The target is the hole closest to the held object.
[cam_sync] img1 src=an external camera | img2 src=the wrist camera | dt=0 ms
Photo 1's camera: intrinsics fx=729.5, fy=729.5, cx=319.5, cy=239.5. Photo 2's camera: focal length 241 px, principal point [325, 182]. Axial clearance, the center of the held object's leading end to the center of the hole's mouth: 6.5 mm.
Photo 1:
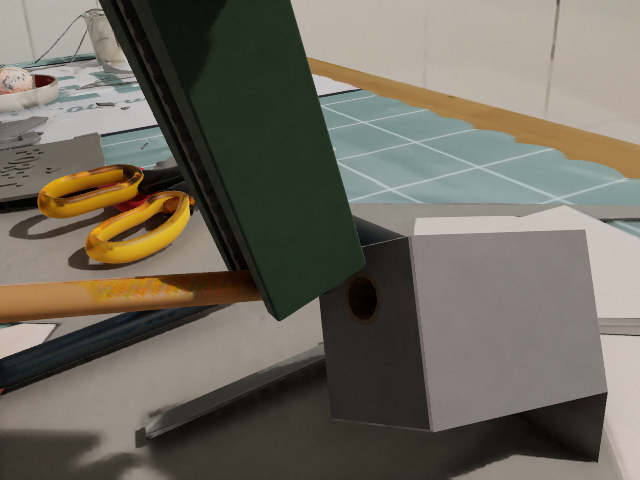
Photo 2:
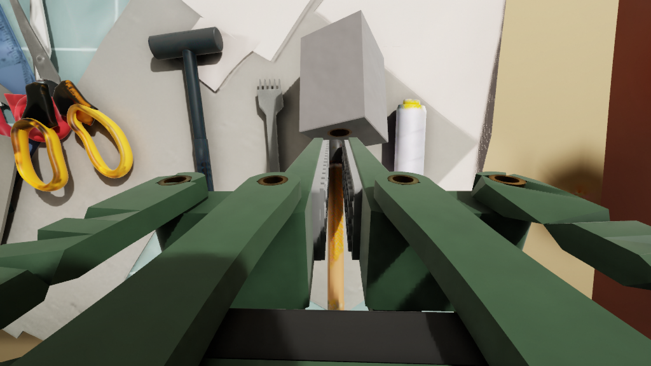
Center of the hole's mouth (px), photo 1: [362, 298]
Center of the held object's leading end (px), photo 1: [337, 279]
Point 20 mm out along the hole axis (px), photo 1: [289, 305]
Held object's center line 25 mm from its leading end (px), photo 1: [240, 285]
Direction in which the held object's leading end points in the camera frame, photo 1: [0.84, -0.02, 0.54]
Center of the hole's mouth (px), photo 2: [339, 132]
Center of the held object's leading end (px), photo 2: [335, 141]
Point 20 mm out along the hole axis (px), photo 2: [340, 167]
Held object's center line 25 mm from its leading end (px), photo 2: [335, 186]
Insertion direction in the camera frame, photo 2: [0.00, -0.98, 0.18]
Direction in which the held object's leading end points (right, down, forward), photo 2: [0.01, -0.98, 0.18]
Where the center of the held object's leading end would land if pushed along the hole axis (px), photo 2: [335, 129]
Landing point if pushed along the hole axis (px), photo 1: [359, 277]
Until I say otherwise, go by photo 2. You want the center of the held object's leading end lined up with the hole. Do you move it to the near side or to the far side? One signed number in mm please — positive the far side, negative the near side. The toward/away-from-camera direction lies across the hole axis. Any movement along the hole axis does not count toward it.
4.4
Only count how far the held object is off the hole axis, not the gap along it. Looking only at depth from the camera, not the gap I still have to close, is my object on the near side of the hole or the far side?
It's on the near side.
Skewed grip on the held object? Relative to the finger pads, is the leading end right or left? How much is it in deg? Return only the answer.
0 degrees
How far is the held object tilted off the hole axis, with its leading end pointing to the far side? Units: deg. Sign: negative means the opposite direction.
0
